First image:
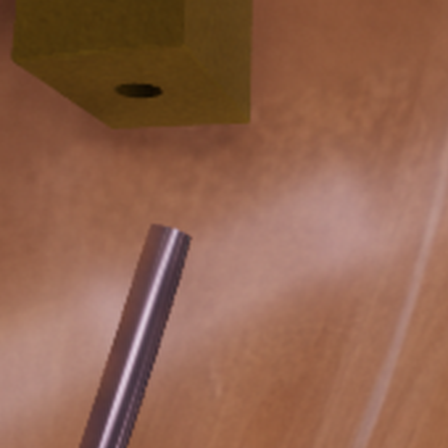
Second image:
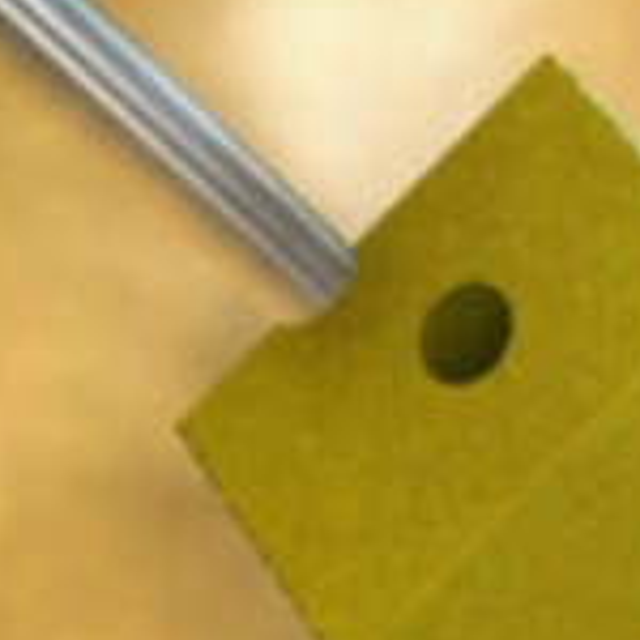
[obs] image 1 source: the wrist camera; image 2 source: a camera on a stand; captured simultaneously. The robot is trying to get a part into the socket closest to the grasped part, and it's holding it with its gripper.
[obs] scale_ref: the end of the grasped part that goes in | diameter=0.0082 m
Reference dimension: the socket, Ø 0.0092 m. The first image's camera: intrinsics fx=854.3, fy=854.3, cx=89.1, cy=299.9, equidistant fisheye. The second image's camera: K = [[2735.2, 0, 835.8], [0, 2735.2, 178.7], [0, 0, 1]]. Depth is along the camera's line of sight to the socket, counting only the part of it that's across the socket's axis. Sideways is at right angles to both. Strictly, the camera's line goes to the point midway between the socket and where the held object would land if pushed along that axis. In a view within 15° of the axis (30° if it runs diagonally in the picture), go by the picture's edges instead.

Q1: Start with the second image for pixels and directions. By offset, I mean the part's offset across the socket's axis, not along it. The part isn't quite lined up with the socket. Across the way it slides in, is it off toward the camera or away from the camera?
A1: toward
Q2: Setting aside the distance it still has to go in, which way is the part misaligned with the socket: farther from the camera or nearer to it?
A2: Nearer
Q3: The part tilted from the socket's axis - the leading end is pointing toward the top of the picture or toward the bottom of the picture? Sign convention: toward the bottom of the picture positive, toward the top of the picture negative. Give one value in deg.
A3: +8
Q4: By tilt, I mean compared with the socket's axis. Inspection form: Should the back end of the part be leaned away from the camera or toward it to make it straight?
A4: The back end should be leaned 11° toward the camera.
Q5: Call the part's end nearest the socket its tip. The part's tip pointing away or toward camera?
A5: toward
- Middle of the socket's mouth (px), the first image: (138, 90)
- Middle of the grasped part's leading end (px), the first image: (171, 231)
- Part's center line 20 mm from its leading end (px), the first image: (138, 337)
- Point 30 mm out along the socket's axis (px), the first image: (129, 249)
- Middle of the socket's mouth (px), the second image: (465, 333)
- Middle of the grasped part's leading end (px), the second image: (312, 282)
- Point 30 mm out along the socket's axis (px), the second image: (250, 193)
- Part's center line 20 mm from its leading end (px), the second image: (136, 122)
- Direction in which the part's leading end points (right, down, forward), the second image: [0.47, 0.57, 0.67]
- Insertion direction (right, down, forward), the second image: [0.42, 0.39, 0.82]
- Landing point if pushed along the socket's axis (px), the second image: (500, 399)
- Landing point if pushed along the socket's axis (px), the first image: (177, 90)
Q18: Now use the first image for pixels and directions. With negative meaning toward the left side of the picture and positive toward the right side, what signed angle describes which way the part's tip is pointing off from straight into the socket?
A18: +14°
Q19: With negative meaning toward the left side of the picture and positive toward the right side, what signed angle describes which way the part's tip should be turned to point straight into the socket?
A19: -14°
